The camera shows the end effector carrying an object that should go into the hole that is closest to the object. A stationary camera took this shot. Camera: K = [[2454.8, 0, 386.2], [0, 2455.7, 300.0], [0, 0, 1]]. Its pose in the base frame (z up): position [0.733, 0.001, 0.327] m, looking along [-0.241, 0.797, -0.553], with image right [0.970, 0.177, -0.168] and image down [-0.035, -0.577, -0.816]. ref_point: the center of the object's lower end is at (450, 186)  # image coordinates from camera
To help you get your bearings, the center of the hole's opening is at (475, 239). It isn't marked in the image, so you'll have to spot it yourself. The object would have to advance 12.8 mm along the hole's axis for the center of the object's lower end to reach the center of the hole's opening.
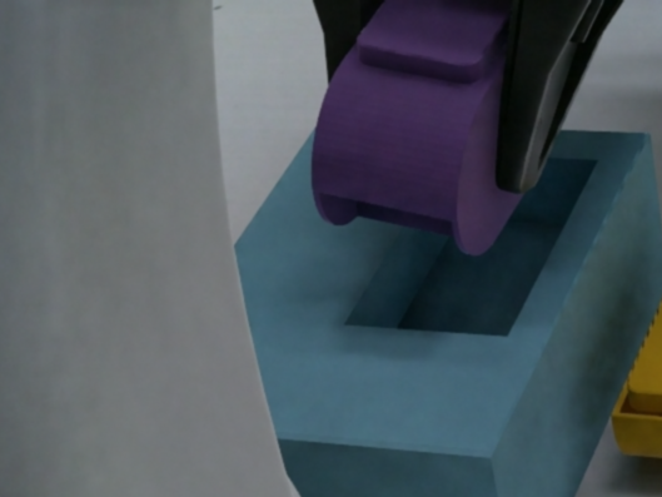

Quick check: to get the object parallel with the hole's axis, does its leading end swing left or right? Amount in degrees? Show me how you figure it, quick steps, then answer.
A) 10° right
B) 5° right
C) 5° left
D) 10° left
Leading end at (450, 186)
30 mm back along its center line: (442, 71)
If it were straight, that would be at (427, 64)
The difference has a component of 12.8 px right
At about 4.86 px/mm, that's 12.8 / 4.86 = 2.6 mm
Its upper end leans asin(2.6 / 30) = 5° that way, so its leading end points left
=> B
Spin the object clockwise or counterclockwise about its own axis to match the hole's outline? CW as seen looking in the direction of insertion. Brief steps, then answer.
Across its leading end, its midline runs from (381, 172) to (519, 201)
Matched to the hole, that would run from (379, 175) to (521, 198)
So it's rolled about 4° clockwise
=> counterclockwise
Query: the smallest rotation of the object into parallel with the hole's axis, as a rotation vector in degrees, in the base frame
[-5, -7, 0]
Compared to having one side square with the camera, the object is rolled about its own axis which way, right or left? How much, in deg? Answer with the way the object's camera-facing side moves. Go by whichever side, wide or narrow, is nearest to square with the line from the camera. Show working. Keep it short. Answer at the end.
Across its leading end, its midline runs from (381, 172) to (519, 201)
Square to the camera, that would run from (375, 192) to (524, 181)
So it's rolled about 25° left
=> 25° left
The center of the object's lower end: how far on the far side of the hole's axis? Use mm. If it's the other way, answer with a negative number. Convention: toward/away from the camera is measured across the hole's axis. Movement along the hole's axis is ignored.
2.2
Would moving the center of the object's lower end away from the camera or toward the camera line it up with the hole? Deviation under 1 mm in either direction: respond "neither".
toward
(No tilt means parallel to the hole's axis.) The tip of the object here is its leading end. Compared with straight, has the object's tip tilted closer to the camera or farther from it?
Farther from the camera.
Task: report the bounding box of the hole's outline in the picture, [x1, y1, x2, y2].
[343, 153, 598, 336]
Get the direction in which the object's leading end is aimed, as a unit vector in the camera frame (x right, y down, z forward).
[0.07, 0.76, 0.65]
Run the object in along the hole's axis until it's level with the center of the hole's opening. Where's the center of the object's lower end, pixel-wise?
(459, 236)
